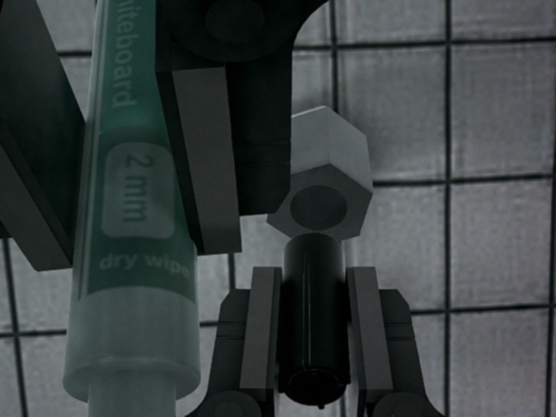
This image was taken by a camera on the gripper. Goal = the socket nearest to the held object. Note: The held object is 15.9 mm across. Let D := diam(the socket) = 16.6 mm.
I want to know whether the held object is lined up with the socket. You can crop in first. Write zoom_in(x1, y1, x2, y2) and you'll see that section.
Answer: zoom_in(140, 87, 470, 417)
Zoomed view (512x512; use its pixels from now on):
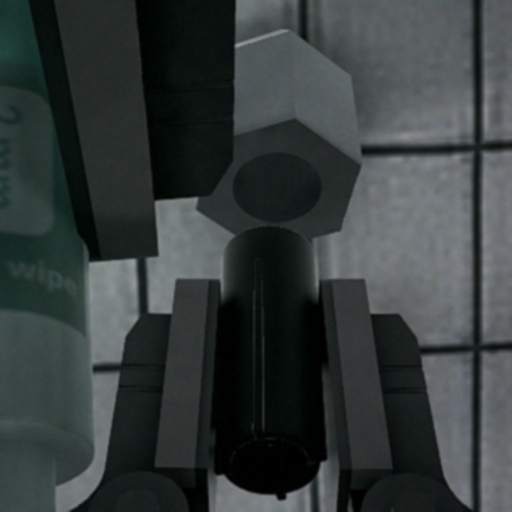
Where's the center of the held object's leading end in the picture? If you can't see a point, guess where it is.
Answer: [268, 261]
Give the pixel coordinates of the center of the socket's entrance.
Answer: [277, 188]
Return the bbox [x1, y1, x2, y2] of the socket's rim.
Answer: [232, 152, 322, 222]
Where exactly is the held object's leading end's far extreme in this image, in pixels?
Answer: [269, 296]
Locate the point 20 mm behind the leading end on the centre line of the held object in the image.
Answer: [269, 348]
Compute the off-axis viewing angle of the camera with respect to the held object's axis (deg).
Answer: 41
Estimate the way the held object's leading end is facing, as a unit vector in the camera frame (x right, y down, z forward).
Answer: [0.04, -0.60, 0.80]
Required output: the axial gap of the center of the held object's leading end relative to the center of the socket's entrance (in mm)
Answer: 23
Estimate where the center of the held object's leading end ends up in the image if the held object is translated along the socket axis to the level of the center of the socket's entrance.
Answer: [267, 174]
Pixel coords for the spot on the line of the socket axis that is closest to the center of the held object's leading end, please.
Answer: [279, 275]
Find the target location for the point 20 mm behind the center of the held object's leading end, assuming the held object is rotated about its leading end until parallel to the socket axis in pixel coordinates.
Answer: [269, 351]
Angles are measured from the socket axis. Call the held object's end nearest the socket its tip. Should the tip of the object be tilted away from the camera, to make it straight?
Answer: No
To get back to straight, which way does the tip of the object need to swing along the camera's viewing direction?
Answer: Toward the camera
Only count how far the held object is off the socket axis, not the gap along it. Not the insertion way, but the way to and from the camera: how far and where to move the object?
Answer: 3 mm farther from the camera
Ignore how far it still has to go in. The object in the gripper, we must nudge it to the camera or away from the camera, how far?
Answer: Away from the camera, 3 mm.
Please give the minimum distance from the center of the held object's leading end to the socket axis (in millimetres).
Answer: 4
